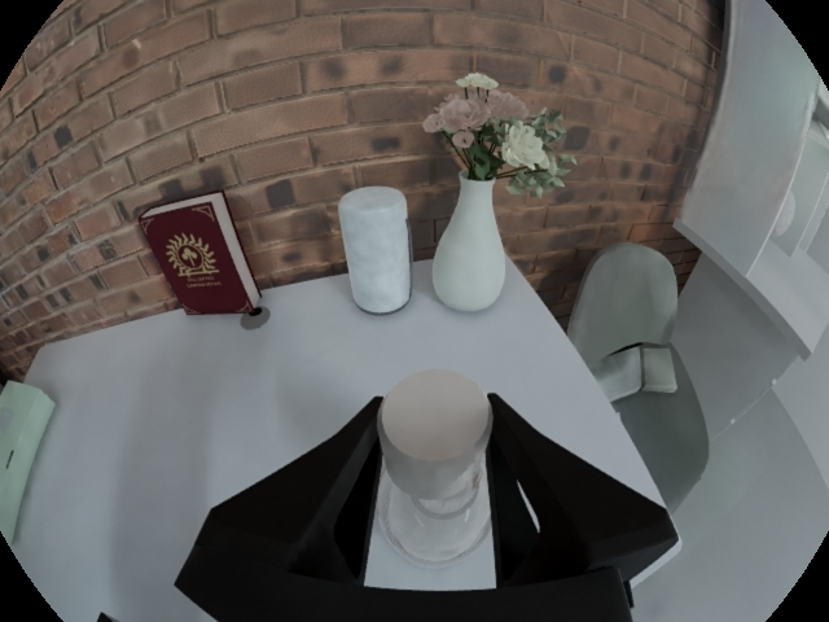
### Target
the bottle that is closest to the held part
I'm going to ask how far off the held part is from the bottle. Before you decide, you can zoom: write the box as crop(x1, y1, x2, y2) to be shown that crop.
crop(360, 380, 540, 560)
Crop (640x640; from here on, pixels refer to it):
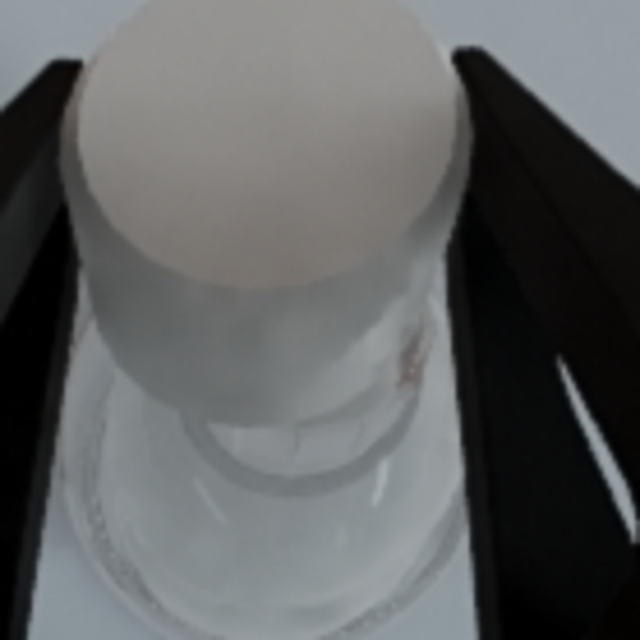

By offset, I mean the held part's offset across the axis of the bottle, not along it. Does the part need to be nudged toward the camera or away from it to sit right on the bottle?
Away from it

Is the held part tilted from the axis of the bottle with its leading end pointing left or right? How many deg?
1° right

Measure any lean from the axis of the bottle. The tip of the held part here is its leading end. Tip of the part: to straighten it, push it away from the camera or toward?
Away

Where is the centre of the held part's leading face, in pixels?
(260, 261)

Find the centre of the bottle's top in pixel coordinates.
(312, 320)

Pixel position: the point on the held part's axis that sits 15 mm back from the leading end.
(263, 193)

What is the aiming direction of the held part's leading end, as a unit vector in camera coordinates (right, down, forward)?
[0.03, 0.77, 0.63]

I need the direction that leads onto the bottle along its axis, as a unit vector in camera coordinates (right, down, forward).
[0.02, 0.72, 0.69]

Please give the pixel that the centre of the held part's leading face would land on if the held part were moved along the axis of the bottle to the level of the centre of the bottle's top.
(254, 341)

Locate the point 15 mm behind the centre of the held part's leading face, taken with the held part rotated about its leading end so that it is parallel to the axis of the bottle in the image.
(265, 205)
